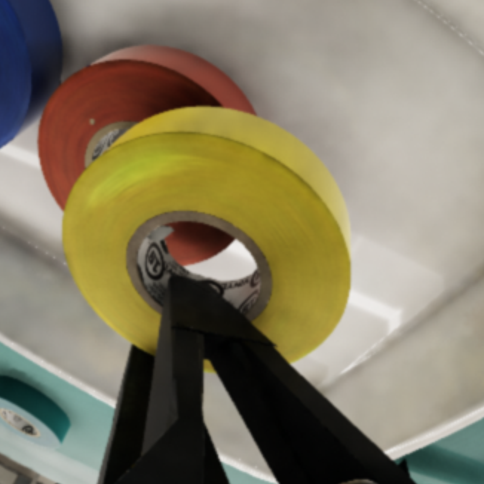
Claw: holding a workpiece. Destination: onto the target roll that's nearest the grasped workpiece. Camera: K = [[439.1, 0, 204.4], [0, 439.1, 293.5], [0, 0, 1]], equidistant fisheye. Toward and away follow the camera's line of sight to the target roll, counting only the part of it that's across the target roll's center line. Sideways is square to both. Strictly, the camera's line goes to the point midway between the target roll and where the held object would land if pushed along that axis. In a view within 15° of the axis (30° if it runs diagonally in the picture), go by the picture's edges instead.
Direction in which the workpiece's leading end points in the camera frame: [0.25, -0.65, 0.72]
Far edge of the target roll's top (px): (99, 246)
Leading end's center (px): (213, 236)
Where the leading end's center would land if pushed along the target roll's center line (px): (227, 208)
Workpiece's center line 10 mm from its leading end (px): (204, 257)
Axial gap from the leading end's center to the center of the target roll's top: 14.6 mm
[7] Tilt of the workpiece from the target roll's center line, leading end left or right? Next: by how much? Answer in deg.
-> 0 degrees
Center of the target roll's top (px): (136, 175)
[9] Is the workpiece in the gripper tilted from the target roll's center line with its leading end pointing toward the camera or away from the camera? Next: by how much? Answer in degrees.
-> 4 degrees away
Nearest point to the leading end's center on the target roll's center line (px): (115, 200)
